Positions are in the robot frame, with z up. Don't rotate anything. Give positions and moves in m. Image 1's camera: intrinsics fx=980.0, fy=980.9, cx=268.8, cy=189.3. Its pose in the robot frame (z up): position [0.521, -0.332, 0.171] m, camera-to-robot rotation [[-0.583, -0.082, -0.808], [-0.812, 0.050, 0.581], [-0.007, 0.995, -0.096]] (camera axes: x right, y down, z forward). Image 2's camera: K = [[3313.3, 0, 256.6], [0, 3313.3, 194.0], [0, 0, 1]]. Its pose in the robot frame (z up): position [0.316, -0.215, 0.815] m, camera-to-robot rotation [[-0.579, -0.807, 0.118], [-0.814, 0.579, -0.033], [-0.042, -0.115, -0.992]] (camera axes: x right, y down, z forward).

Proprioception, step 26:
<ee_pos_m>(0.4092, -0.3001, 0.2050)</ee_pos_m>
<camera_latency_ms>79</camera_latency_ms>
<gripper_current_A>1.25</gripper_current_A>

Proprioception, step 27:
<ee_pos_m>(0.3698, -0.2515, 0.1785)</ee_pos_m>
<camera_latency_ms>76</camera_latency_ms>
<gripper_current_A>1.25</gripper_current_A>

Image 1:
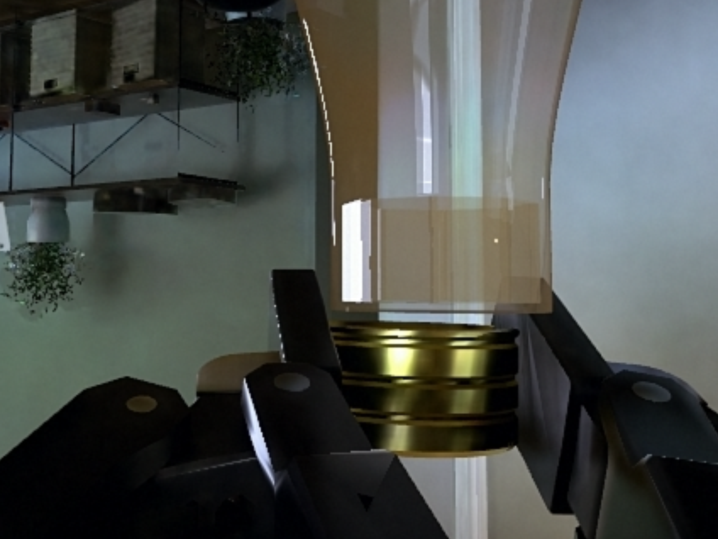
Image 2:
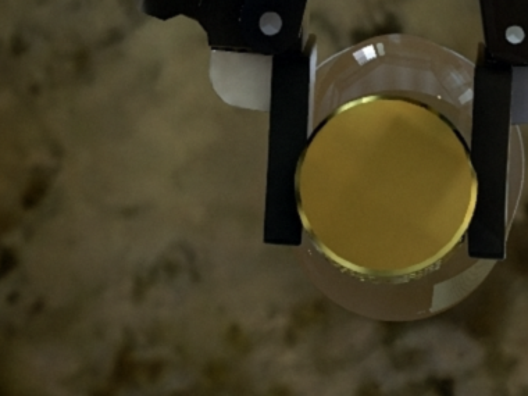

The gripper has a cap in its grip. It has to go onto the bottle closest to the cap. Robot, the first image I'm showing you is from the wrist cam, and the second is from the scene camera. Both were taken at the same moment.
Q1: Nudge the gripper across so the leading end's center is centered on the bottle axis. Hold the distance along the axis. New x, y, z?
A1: (0.3818, -0.2624, 0.1785)
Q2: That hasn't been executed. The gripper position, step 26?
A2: (0.4092, -0.3001, 0.2050)
